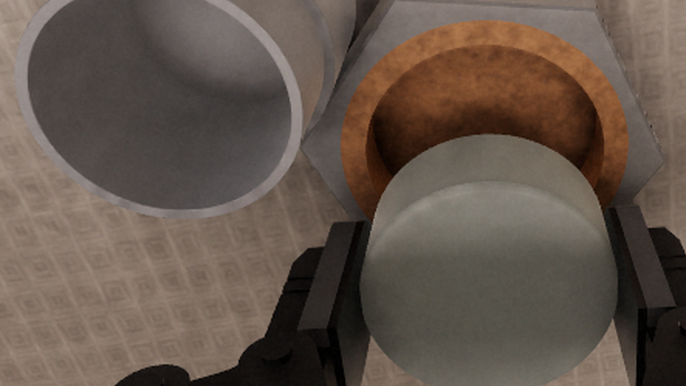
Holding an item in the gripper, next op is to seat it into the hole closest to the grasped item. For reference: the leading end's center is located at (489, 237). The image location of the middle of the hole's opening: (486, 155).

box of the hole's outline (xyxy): [366, 44, 603, 250]
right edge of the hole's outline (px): (604, 151)
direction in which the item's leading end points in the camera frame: [-0.06, -0.41, 0.91]
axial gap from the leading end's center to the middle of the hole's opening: 8.3 mm
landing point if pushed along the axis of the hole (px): (488, 216)

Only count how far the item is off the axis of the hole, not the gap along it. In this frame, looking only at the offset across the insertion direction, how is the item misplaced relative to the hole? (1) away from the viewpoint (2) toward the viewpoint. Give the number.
1

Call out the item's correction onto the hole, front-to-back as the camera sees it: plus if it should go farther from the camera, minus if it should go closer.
-16.5 mm

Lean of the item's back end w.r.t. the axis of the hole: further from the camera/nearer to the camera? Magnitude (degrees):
nearer, 4°

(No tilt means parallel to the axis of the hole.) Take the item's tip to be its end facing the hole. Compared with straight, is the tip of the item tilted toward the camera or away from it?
The tip is tilted 4° away from the camera.

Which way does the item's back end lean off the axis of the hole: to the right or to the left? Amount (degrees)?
0°

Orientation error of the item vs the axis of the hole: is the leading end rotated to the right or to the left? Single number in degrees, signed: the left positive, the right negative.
0
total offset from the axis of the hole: 16.5 mm
